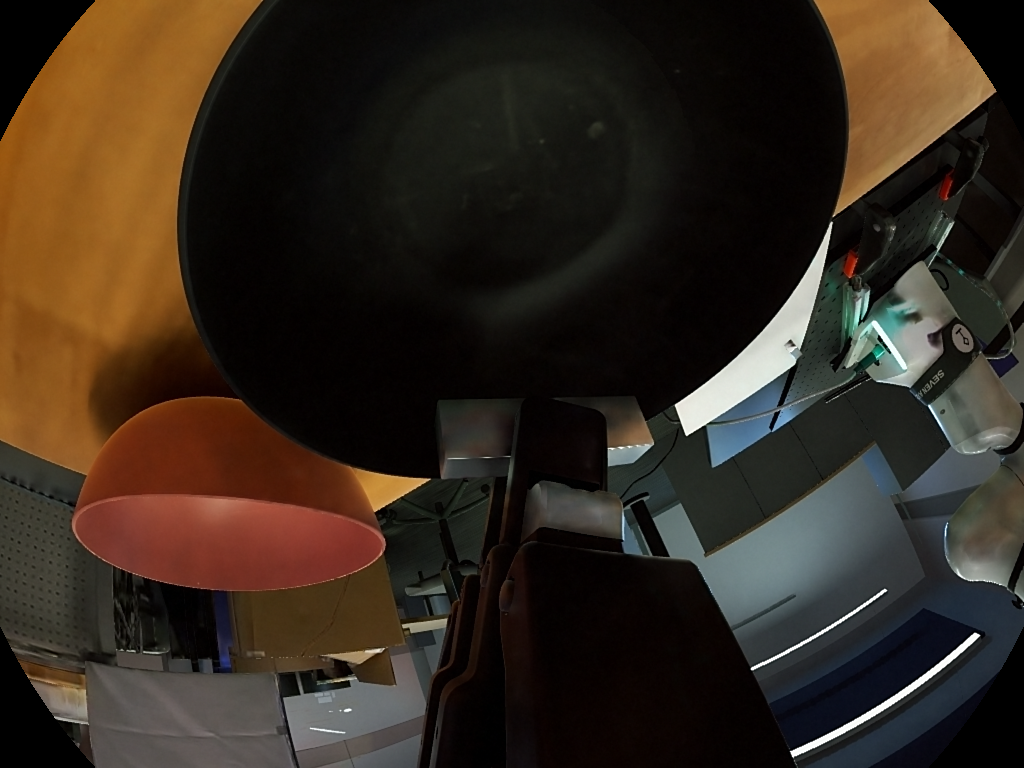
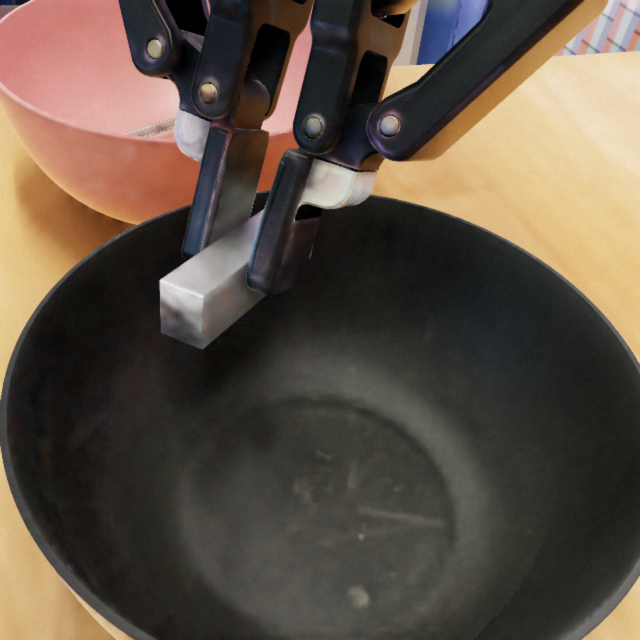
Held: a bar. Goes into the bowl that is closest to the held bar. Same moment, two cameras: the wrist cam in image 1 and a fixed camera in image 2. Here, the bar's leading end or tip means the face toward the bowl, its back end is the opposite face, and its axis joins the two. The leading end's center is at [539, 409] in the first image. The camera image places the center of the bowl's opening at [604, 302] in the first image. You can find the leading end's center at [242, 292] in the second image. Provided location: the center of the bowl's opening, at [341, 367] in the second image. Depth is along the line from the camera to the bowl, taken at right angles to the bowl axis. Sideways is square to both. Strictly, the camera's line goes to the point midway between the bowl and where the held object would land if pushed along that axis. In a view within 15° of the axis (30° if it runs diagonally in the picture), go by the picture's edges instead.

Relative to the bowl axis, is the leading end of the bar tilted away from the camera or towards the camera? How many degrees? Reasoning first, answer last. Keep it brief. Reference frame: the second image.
Leading end at [242, 292]
10 mm back along its center line: [244, 261]
If it were straight, that would be at [243, 264]
The difference has a component of 3.1 px away from the camera
At about 2.31 px/mm, that's 3.1 / 2.31 = 1.3 mm
Its back end leans asin(1.3 / 10) = 7° that way, so its leading end points towards the camera
Answer: Towards, 7°

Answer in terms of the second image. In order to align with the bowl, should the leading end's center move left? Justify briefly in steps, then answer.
Leading end at [242, 292], bowl at [341, 367]
Gap along the axis ≈ 3.9 mm
Pushed straight in, it lands at [242, 302]
Its miss has a component of 104.1 px left
Scale that way ≈ 3.63 px/mm
Offset = 104.1 / 3.63 = 28.7 mm
Answer: No

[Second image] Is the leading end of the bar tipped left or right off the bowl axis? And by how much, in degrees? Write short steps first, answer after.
Leading end at [242, 292]
10 mm back along its center line: [244, 261]
If it were straight, that would be at [243, 264]
The difference has a component of 0.1 px right
At about 3.66 px/mm, that's 0.1 / 3.66 = 0.0 mm
Its back end leans asin(0.0 / 10) = 0° that way
Answer: 0°

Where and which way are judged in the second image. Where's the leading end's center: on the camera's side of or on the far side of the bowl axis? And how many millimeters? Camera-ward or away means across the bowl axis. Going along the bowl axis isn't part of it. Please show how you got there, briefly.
The second image: leading end at [242, 292], bowl at [341, 367]
The first image: leading end at [539, 409], bowl at [604, 302]
Let g be the gap along the axis, d the offset away from the second image's camera, and s the offset to the right in the second image
s ≈ -28.7 mm
In the second image it looks 16.4 mm out along the axis: 0.7 g + 0.71 d + 0.07 s = 16.4
In the first image it looks 14.2 mm out along the axis: 0.8 g - 0.23 d - 0.56 s = 14.2
Solving: g = 4.0 mm, d = 22.0 mm
Answer: Far side, 22.0 mm

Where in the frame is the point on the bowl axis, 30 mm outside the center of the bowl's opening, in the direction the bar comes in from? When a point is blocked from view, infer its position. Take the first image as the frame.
[673, 408]

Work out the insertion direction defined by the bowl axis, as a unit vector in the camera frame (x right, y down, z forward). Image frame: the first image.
[-0.32, -0.78, 0.55]

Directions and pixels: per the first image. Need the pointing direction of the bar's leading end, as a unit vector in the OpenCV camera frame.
[-0.19, -0.82, 0.54]

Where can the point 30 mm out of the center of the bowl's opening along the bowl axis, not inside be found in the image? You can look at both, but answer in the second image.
[355, 280]

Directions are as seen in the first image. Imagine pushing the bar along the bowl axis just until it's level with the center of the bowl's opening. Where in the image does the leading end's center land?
[535, 398]
